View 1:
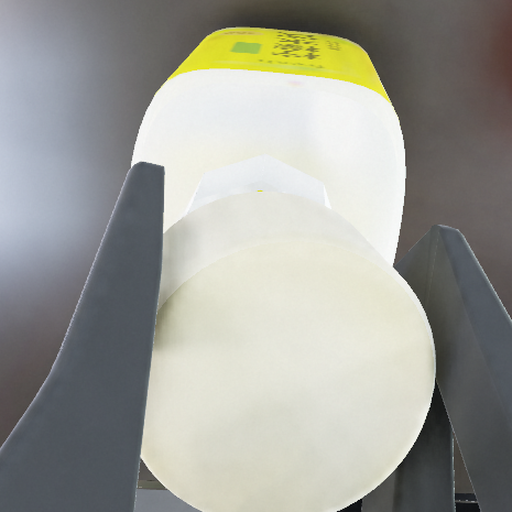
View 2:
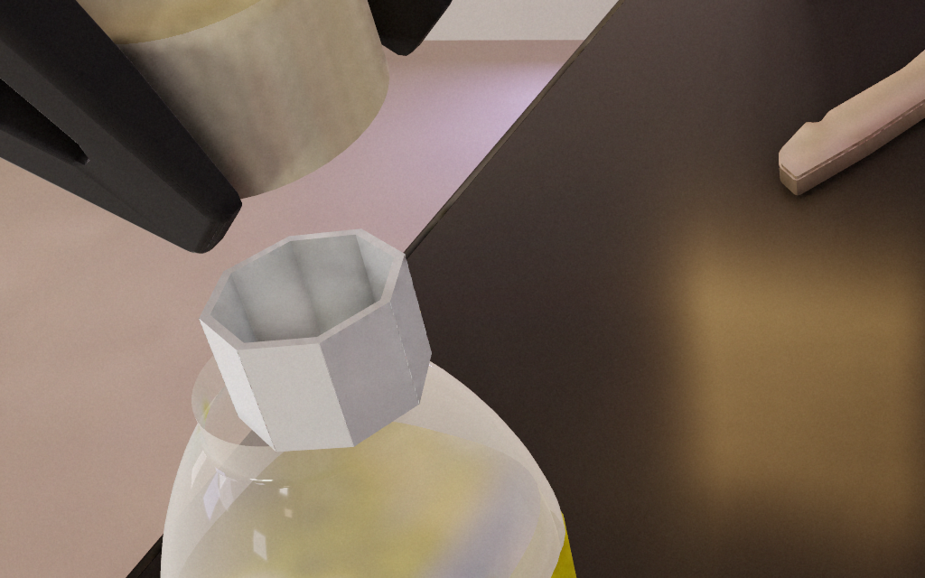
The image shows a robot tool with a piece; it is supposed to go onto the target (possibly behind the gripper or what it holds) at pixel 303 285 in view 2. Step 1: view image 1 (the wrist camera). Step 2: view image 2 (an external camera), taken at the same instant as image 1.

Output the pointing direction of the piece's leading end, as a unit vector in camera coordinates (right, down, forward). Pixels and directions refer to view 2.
[0.22, 0.68, 0.70]
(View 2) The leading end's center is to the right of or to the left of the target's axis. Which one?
Right
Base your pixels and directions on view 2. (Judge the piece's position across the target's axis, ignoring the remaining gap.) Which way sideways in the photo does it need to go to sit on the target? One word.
left
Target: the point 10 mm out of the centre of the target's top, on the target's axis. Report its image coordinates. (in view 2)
(282, 222)
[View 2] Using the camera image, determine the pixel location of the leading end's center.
(252, 105)
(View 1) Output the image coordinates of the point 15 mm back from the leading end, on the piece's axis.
(277, 369)
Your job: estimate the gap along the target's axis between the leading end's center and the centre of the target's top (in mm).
28
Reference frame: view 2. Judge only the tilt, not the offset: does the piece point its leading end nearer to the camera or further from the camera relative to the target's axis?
Further
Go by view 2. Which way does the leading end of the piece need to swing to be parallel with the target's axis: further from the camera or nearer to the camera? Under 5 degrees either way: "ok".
Nearer
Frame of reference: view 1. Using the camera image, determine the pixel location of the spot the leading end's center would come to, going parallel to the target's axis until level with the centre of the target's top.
(265, 249)
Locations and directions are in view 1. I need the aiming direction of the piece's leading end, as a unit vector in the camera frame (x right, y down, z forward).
[-0.13, -0.27, 0.95]
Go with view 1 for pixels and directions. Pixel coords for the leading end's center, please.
(258, 322)
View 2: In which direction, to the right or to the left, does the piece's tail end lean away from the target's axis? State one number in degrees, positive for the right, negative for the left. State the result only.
-5
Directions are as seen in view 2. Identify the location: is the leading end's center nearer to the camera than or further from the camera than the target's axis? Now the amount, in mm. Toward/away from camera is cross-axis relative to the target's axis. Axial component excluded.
4 mm nearer
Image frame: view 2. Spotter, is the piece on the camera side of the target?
Yes
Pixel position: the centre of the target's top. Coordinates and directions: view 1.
(253, 268)
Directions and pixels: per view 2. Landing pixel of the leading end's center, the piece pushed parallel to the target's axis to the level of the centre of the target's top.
(316, 295)
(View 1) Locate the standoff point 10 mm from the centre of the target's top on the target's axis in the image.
(250, 292)
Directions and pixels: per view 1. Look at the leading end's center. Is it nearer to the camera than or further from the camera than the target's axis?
Nearer
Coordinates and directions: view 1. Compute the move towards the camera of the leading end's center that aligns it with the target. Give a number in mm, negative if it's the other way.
-3
